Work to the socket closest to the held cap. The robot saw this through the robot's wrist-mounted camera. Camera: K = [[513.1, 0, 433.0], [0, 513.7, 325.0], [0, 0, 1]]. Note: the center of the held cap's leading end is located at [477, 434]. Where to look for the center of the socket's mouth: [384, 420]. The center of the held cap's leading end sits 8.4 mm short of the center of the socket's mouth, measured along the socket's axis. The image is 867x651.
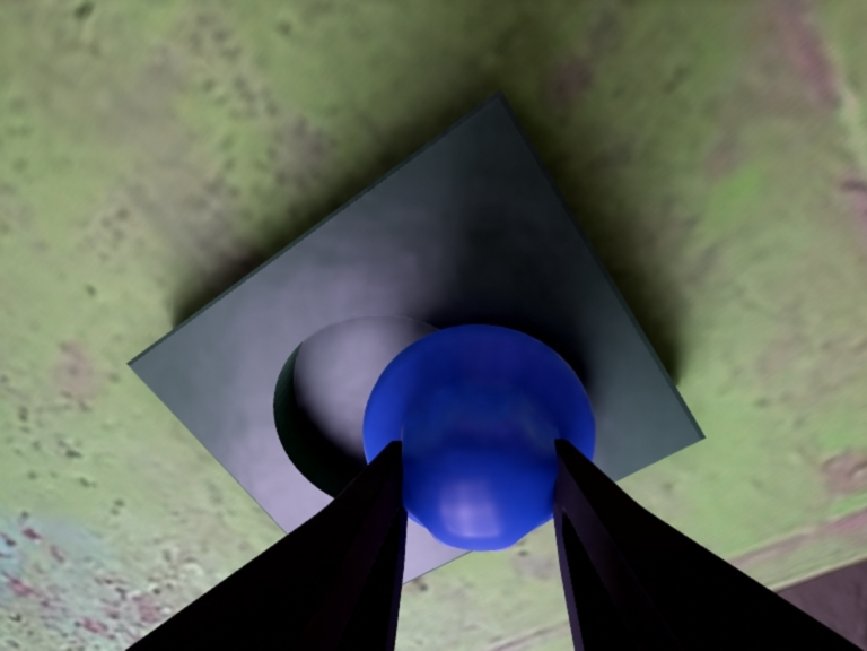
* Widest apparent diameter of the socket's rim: 227 px
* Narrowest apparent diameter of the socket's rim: 196 px
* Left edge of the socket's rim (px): [273, 406]
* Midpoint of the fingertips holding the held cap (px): [478, 462]
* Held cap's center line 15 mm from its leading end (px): [477, 466]
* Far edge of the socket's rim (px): [376, 511]
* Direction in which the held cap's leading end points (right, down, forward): [0.08, -0.25, 0.96]
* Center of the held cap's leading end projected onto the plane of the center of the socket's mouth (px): [476, 417]
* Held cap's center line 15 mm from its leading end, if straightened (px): [478, 471]
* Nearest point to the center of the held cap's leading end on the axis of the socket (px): [379, 438]
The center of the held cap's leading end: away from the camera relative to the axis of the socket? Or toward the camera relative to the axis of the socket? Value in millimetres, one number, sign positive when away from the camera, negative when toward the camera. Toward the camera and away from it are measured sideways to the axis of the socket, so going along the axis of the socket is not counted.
-4.6
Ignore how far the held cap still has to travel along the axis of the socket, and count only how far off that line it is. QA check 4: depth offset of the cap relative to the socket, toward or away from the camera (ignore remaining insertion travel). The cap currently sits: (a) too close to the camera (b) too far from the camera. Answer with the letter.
a
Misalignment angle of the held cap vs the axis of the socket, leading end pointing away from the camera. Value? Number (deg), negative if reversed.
5
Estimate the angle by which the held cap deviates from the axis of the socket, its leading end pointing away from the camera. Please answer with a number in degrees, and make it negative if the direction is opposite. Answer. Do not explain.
5
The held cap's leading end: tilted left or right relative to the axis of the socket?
Right
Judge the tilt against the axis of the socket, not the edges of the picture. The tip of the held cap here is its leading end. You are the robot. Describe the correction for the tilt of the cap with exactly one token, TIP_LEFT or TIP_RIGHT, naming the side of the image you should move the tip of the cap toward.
TIP_LEFT
